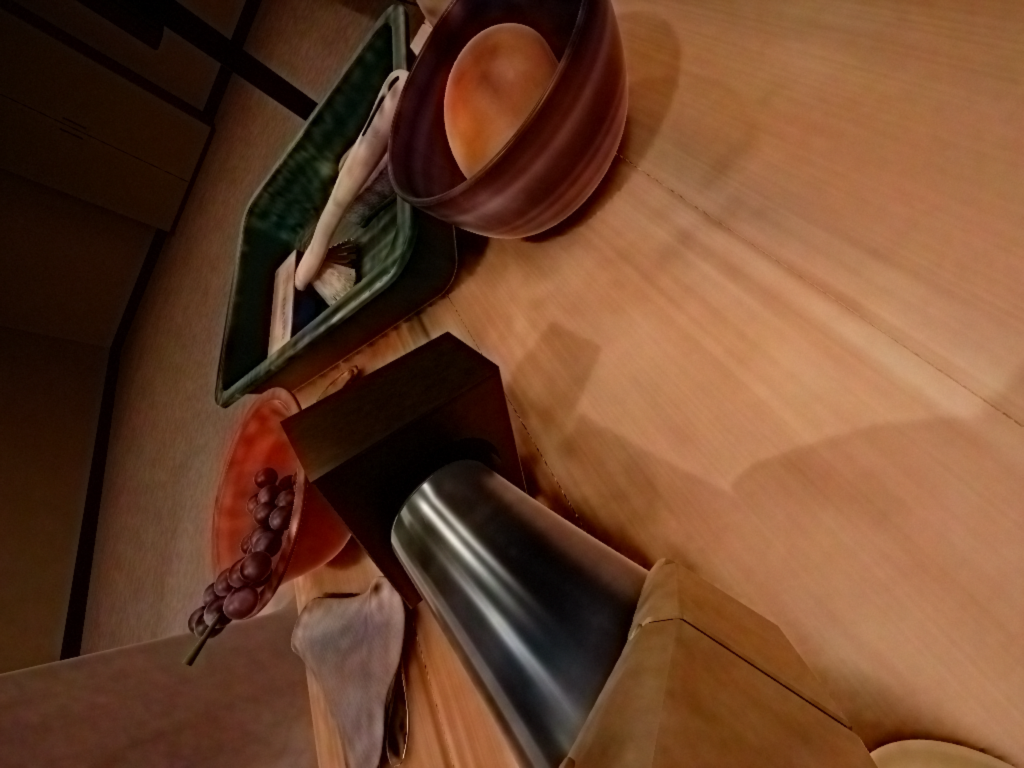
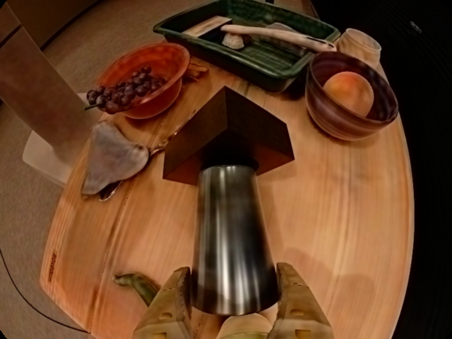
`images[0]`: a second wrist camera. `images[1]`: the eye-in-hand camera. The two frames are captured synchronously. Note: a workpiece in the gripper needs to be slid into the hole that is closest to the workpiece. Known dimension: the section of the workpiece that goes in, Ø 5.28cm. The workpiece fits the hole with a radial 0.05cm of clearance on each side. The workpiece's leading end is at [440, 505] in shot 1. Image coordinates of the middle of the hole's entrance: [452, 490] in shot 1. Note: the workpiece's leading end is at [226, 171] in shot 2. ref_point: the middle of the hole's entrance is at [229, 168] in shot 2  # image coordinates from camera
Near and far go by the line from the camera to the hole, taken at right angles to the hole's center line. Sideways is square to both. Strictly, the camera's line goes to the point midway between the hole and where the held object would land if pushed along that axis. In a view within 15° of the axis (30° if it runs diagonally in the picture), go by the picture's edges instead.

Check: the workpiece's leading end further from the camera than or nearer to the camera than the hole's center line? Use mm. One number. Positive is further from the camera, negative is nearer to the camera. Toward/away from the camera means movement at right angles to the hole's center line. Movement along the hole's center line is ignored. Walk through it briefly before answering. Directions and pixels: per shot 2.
Shot 2: leading end at [226, 171], hole at [229, 168]
Shot 1: leading end at [440, 505], hole at [452, 490]
Let g be the gap along the axis, d the offset away from shot 2's camera, and s the offset to the right in shot 2
s ≈ -2.8 mm
In shot 2 it looks 2.5 mm out along the axis: 0.92 g + 0.4 d = 2.5
In shot 1 it looks -7.5 mm across the axis (right is positive): 0.51 d + 0.86 s = -7.5
Solving: g = 7.1 mm, d = -10.0 mm
So: -10.0
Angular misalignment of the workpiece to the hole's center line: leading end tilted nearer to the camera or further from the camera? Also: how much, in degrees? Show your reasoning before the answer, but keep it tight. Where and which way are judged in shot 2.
If it were straight, the workpiece would be seen about 67° from end-on
It's seen about 75° from end-on
Its back end leans 75 - 67 = 8° further from the camera, so its leading end points nearer to the camera
So: 8° nearer
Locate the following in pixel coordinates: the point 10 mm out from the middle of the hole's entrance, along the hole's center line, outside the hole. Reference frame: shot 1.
[464, 504]
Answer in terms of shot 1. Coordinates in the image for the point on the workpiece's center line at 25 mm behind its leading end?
[479, 547]
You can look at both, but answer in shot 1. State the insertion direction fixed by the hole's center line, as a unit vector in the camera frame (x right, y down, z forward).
[-0.62, -0.44, 0.65]
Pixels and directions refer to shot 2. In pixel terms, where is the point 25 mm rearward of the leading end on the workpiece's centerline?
[228, 201]
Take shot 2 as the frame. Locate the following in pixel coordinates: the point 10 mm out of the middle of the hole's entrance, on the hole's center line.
[230, 179]
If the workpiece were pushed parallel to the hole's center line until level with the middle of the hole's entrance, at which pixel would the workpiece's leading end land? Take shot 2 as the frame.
[226, 164]
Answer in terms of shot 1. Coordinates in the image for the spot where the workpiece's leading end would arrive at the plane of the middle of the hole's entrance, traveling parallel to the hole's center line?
[431, 495]
